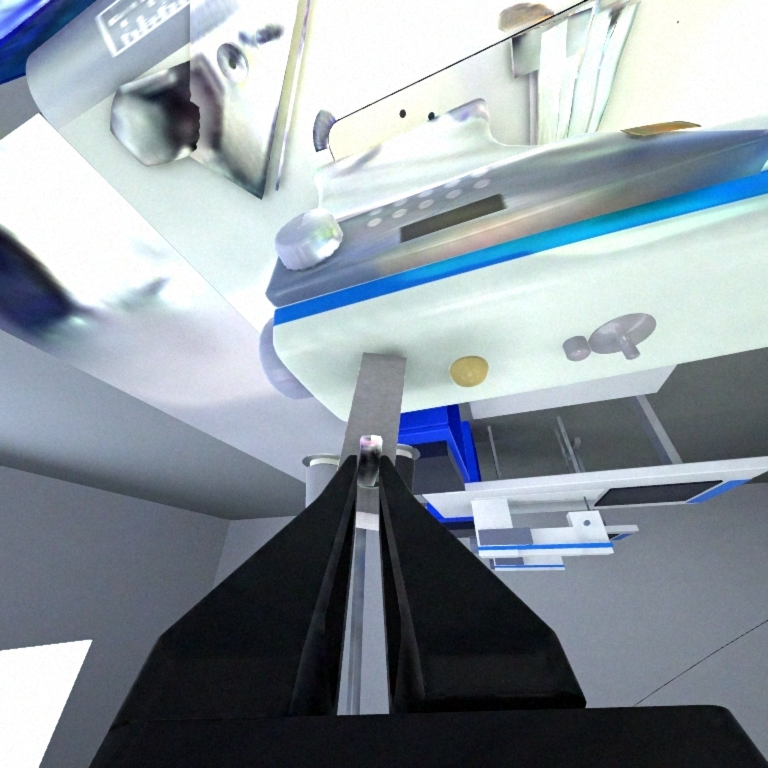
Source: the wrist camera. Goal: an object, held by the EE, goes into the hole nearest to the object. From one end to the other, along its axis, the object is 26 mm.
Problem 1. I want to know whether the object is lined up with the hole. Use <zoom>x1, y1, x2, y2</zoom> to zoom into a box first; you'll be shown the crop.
<zoom>320, 430, 430, 540</zoom>
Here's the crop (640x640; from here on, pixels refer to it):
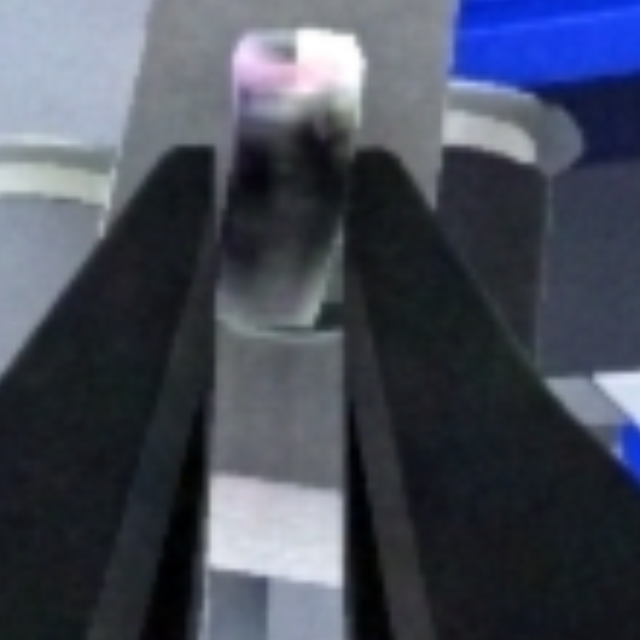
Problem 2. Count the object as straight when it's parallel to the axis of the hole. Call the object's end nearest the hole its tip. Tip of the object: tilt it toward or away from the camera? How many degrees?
Away, 14°
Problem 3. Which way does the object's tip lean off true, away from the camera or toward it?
Toward
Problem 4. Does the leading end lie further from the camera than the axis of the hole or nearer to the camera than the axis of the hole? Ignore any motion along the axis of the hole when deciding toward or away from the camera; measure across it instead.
Nearer
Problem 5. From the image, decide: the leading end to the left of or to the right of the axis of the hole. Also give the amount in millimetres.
Left, 2.6 mm
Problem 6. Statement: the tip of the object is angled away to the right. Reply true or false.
false
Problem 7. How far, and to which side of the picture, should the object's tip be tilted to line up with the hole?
2° to the right
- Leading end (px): (266, 297)
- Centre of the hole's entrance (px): (302, 285)
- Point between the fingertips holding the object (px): (280, 221)
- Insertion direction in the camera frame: [-0.07, 0.56, 0.83]
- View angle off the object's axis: 31°
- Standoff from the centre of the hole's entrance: 15.6 mm
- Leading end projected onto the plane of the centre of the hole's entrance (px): (262, 358)
